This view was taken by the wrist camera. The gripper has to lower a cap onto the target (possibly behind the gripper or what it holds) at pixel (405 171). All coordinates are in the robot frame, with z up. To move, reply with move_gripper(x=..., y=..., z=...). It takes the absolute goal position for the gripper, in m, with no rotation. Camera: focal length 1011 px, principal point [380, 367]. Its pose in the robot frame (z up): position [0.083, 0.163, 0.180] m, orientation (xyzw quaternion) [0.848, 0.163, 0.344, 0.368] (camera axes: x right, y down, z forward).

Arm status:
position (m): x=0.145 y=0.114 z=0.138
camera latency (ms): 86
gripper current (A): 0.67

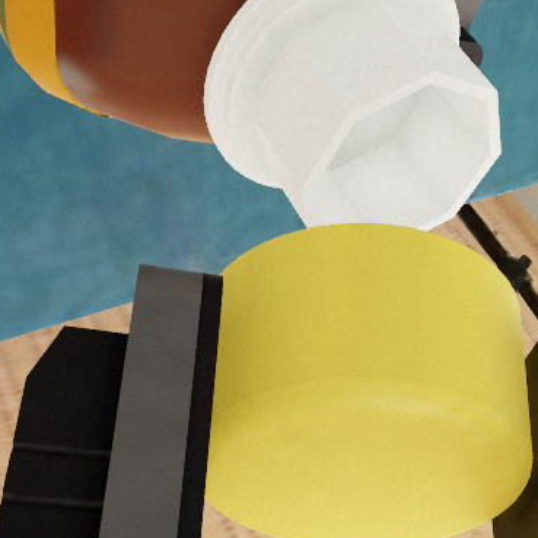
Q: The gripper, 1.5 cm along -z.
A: move_gripper(x=0.145, y=0.114, z=0.123)
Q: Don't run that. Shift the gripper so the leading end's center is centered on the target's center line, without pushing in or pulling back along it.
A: move_gripper(x=0.156, y=0.122, z=0.138)
